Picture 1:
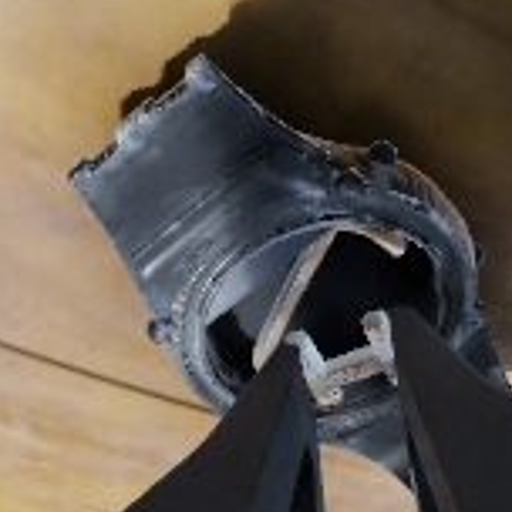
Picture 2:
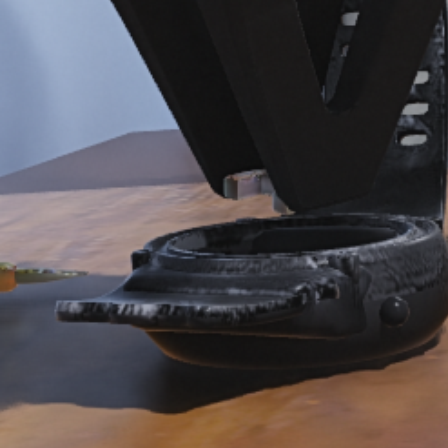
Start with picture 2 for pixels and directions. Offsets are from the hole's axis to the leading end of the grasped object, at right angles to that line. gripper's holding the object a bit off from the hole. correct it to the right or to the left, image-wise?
to the right
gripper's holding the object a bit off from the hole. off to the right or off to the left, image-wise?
to the left
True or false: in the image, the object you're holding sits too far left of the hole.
True
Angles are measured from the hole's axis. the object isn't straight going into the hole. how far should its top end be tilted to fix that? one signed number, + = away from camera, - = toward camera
+8°
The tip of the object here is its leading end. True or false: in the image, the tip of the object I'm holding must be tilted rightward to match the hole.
True
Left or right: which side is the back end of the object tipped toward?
Right
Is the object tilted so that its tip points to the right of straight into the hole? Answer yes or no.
no
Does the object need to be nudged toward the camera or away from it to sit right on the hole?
Toward it
